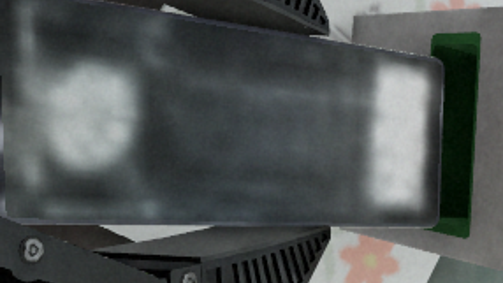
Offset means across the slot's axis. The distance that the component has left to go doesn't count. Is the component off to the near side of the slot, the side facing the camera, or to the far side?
far

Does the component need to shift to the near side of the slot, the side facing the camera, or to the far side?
near

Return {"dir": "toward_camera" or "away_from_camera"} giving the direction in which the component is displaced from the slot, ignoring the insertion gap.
{"dir": "away_from_camera"}

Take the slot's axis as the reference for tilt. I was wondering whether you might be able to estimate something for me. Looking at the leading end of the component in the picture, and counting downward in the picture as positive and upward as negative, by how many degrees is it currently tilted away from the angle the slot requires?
-2°

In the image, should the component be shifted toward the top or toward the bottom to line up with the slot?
Toward the top

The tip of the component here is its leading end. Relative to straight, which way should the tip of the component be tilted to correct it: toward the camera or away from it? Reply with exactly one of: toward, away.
away

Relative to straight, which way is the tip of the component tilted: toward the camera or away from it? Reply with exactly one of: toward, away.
toward

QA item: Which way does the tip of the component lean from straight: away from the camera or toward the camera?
The tip leans 16° toward the camera.
